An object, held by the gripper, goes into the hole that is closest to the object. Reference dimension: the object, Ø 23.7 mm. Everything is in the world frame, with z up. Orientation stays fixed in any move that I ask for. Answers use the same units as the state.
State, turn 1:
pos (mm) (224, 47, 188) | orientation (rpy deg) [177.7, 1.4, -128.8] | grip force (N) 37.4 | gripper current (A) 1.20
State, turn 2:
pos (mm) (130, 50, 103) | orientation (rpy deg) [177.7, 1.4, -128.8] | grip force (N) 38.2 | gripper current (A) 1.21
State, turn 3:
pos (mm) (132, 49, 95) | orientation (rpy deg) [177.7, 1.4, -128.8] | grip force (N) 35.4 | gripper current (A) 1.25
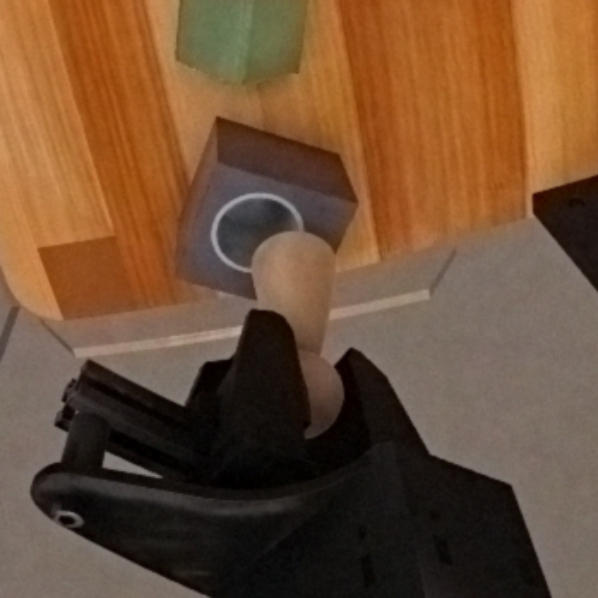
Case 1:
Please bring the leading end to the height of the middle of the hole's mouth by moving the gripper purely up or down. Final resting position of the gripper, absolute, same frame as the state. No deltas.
(132, 49, 77)
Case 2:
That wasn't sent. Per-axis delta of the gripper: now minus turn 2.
(2, -1, -8)
